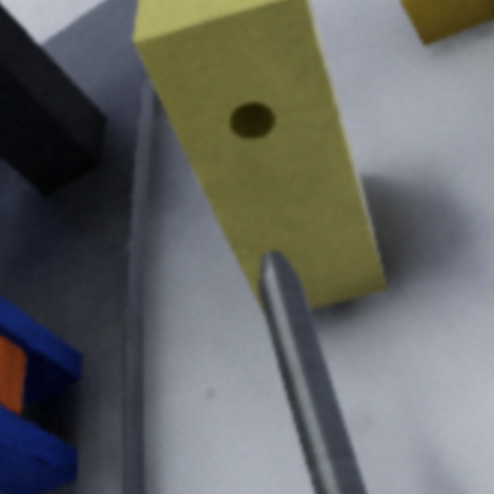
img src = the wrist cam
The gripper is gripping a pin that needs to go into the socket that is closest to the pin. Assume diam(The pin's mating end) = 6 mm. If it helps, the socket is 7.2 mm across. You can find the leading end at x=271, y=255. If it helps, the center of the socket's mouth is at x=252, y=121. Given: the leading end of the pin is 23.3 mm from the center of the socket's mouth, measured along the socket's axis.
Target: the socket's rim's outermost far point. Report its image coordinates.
x=254, y=139

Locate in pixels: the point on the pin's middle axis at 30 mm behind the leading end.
x=327, y=449

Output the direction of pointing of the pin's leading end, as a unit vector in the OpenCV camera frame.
[-0.30, -0.78, 0.55]

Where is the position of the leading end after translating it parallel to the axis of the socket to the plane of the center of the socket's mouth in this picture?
x=259, y=150

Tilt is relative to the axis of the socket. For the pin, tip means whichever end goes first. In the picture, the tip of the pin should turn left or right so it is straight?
right

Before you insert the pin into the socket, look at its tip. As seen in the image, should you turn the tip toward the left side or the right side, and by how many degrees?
The right side, 7 degrees

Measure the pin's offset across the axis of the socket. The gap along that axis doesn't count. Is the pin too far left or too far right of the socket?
right

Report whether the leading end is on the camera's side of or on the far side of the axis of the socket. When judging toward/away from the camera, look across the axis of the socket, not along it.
Far side

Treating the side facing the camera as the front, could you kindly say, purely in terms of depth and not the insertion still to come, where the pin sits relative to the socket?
Behind it

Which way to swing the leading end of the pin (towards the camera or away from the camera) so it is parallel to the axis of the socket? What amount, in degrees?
Away, 7°

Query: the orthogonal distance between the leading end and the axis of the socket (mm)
6.1 mm
